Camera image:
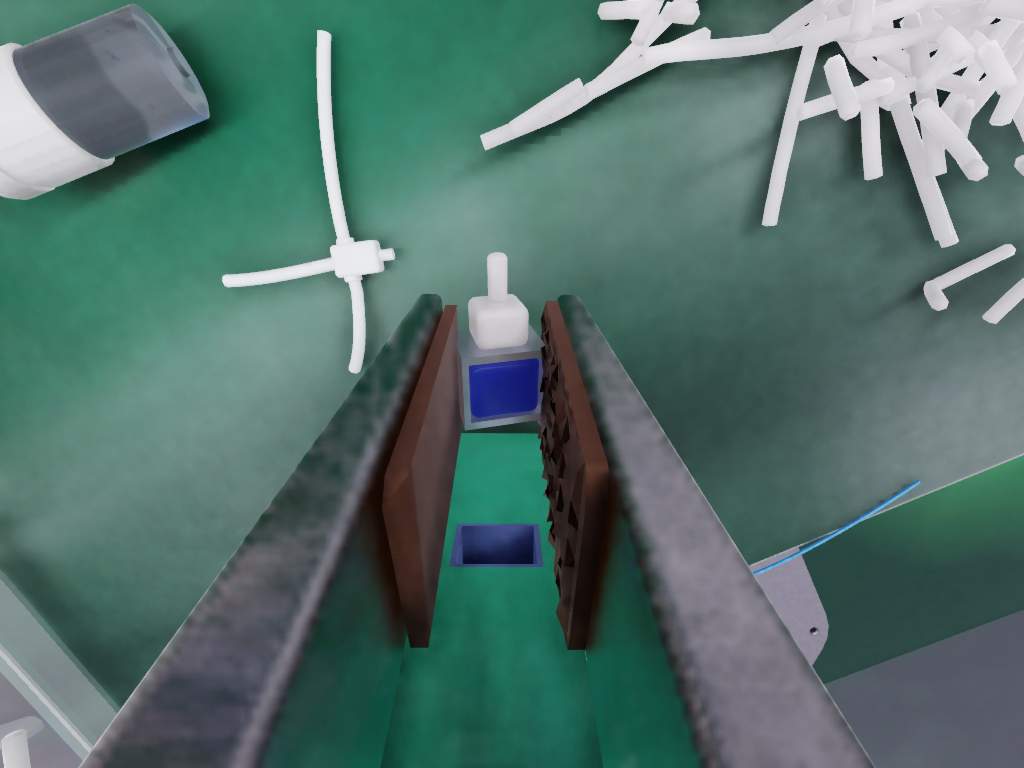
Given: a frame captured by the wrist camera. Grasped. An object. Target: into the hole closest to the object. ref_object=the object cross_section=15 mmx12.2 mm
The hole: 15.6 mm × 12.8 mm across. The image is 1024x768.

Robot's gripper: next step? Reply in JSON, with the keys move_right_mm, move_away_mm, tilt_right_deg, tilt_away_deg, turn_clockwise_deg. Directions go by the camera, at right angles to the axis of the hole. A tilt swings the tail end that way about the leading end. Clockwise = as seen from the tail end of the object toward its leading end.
{"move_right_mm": -0.4, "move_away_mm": -1.8, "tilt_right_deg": 0, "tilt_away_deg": 13, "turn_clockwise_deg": 15}
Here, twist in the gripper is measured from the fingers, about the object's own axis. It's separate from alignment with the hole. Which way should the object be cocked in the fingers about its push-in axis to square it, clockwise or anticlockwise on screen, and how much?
clockwise, 15°
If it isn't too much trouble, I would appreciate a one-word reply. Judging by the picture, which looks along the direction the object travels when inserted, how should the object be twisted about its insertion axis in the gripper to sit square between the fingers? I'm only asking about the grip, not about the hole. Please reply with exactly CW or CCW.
CW
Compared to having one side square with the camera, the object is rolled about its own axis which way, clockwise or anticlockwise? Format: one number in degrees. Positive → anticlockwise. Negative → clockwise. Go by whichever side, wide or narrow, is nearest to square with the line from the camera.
+13
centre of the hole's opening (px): x=497, y=543
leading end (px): x=498, y=407
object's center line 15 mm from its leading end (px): x=497, y=334
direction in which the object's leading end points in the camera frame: [-0.01, 0.88, 0.48]
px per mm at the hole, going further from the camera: 3.0
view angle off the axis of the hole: 55°
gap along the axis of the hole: 28.7 mm
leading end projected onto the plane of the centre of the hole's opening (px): x=498, y=538
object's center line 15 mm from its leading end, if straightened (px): x=498, y=329
